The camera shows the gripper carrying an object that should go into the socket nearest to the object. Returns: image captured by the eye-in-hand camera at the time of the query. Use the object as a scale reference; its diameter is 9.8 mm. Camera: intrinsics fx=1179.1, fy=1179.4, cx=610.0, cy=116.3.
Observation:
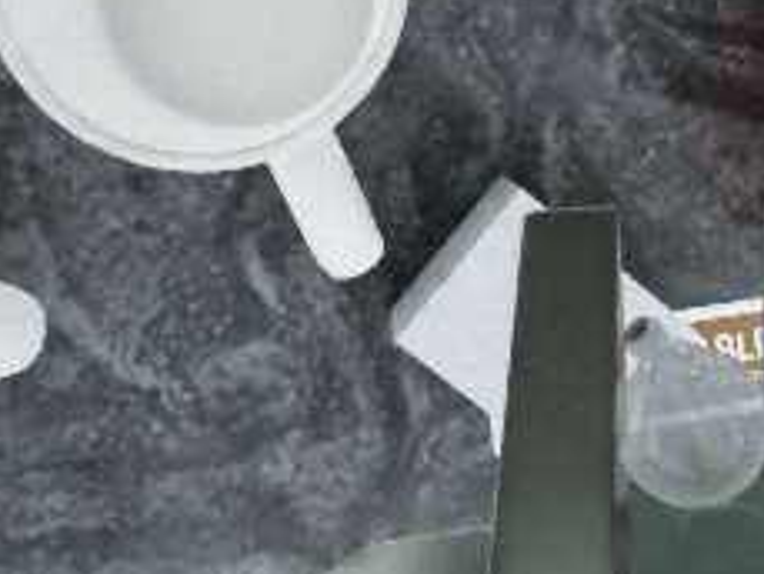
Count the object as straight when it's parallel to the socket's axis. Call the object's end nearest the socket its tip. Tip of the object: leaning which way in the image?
Right
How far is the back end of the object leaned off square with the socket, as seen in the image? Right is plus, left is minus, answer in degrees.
-14°
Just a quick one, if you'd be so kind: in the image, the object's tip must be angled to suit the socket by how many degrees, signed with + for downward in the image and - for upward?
-12°
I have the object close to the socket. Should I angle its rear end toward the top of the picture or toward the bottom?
Bottom
